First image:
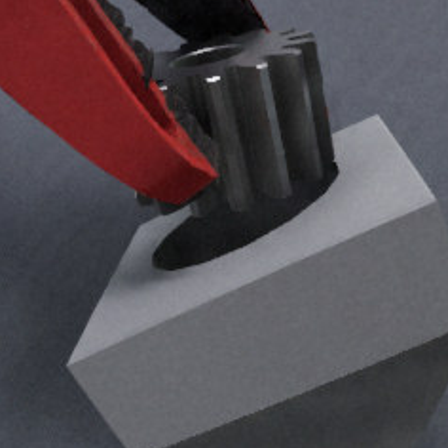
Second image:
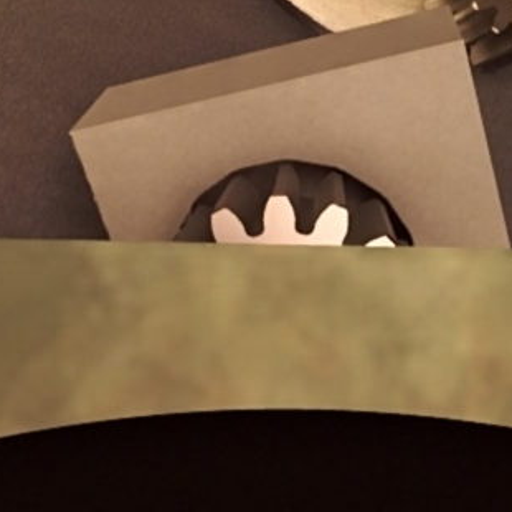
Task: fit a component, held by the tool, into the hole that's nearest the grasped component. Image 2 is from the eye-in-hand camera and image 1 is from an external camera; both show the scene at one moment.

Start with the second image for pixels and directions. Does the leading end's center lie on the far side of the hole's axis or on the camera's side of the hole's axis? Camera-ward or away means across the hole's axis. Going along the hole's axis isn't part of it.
camera's side
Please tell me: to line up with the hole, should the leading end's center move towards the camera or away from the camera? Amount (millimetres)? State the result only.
away, 3 mm
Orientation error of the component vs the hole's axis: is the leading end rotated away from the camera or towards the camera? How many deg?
away, 16.6°
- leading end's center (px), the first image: (234, 170)
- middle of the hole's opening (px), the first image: (243, 210)
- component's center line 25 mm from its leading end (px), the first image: (208, 55)
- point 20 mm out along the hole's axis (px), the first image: (199, 129)
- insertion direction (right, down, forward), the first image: [0.42, 0.80, 0.43]
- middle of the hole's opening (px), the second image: (294, 271)
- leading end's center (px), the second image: (291, 287)
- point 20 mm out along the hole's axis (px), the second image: (284, 342)
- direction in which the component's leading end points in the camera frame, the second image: [0.05, -0.02, 1.00]
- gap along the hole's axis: 9 mm
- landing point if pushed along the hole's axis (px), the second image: (295, 258)
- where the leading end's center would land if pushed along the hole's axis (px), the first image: (253, 207)
